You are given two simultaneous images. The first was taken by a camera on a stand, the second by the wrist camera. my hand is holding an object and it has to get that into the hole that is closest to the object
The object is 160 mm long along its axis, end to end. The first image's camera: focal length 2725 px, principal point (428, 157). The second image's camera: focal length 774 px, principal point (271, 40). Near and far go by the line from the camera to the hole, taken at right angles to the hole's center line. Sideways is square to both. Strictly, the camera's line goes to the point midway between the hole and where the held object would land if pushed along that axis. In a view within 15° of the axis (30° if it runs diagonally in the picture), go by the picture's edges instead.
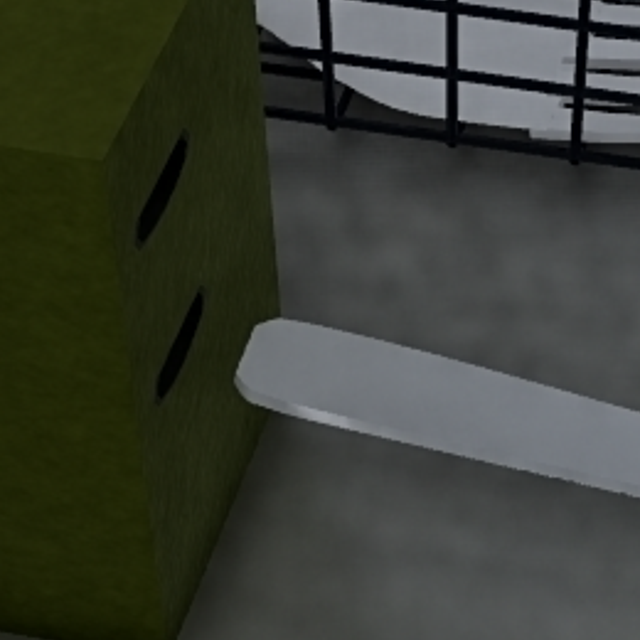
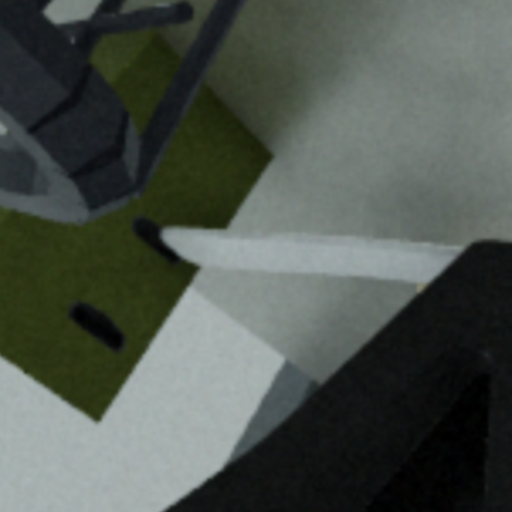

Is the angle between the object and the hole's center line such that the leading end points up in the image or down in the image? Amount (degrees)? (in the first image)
up, 5°

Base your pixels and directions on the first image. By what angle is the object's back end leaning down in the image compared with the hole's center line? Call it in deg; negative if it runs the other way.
5

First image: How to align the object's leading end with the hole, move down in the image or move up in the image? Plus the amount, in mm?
down, 0.4 mm

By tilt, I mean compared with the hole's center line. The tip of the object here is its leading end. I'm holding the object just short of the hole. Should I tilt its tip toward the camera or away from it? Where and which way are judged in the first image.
Away from the camera.

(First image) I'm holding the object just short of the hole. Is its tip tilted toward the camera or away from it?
Toward the camera.
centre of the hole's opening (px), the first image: (181, 347)
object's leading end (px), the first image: (245, 353)
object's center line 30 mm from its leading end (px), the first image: (567, 433)
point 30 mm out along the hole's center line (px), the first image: (502, 399)
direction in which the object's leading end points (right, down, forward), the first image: [-0.96, -0.23, 0.14]
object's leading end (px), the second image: (173, 245)
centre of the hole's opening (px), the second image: (159, 239)
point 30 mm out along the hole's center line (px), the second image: (252, 268)
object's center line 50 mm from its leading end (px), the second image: (383, 270)
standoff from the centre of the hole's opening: 6.0 mm
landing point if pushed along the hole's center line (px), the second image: (157, 240)
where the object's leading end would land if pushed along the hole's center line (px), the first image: (181, 343)
